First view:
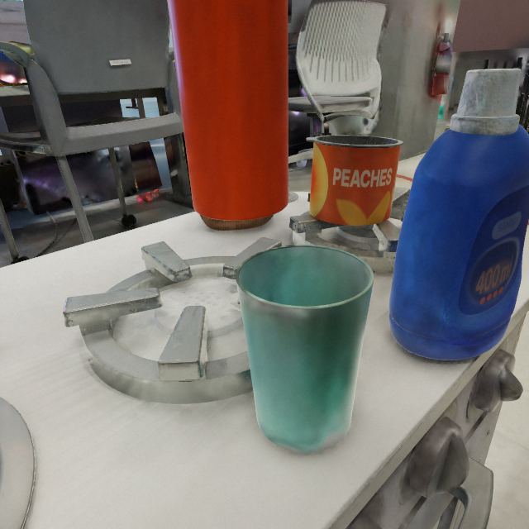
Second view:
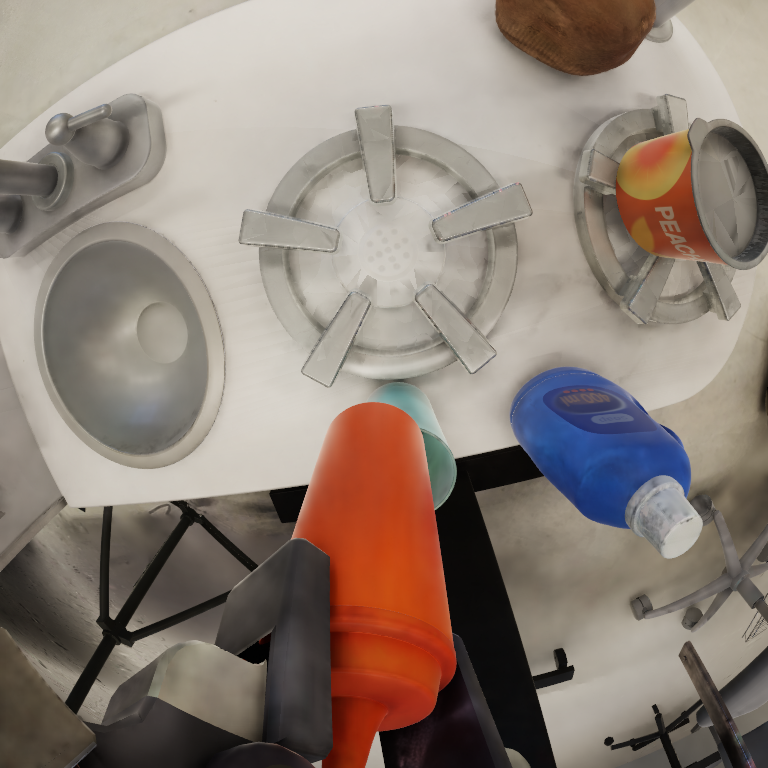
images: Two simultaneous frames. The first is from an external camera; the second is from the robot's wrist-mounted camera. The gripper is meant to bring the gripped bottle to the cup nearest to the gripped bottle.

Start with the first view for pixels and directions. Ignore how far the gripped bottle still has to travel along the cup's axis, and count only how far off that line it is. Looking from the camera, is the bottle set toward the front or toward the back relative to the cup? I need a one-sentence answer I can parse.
It is set toward the back.
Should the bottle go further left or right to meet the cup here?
right
